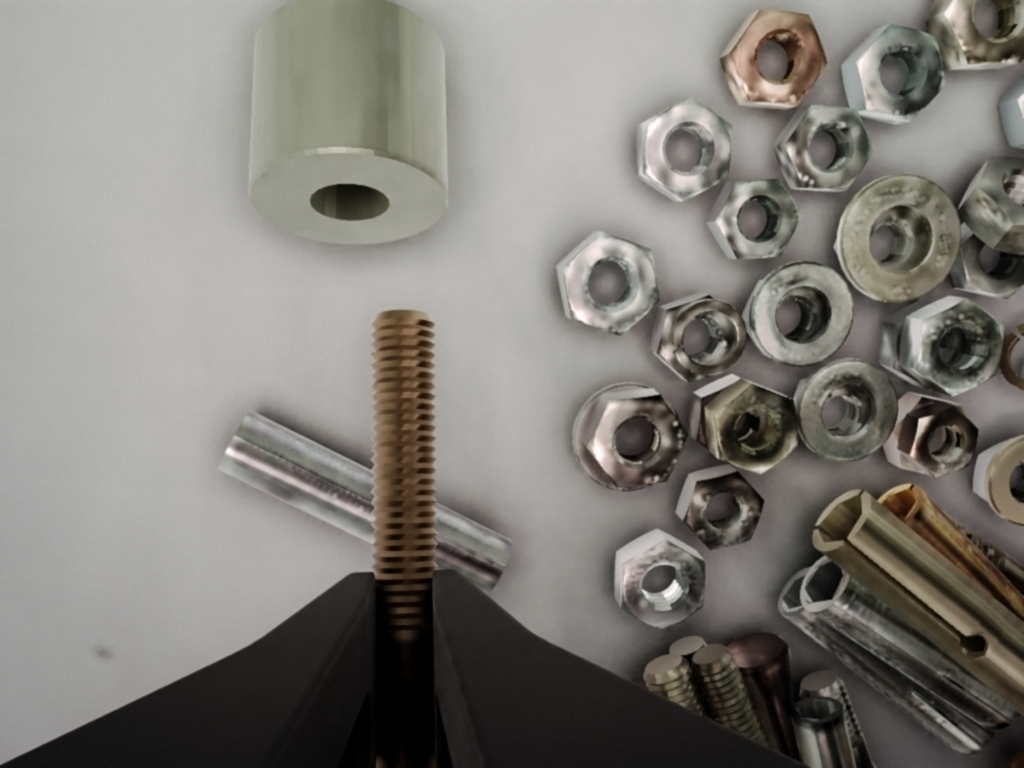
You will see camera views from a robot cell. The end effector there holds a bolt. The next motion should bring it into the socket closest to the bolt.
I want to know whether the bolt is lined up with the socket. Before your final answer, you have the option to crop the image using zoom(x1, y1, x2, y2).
zoom(80, 0, 610, 530)
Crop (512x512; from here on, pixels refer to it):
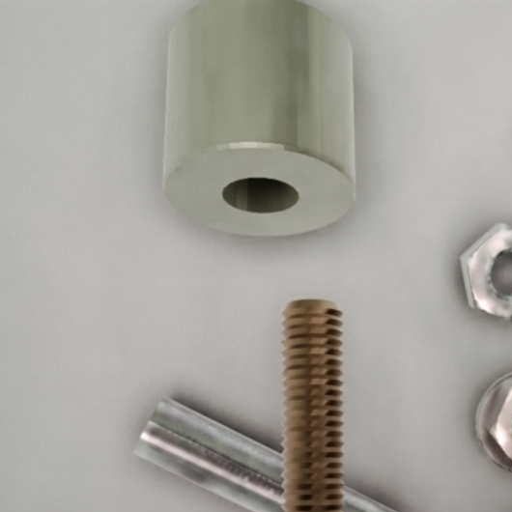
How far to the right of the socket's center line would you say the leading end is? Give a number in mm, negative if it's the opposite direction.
6.5
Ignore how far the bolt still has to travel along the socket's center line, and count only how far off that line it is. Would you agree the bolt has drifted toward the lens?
Yes
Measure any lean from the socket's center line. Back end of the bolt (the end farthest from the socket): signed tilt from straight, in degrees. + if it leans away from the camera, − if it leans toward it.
8.0°
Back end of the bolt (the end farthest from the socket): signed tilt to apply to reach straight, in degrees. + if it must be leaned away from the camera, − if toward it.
-8.0°
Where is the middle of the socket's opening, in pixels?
(260, 196)
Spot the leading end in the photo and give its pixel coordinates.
(311, 304)
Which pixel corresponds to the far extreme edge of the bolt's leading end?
(311, 311)
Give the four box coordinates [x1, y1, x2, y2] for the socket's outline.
[221, 177, 299, 213]
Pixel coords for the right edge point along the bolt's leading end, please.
(343, 304)
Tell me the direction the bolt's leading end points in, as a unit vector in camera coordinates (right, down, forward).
[-0.03, -0.99, 0.15]
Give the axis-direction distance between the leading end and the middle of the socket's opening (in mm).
16.7
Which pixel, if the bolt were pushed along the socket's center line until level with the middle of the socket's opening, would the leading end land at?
(310, 185)
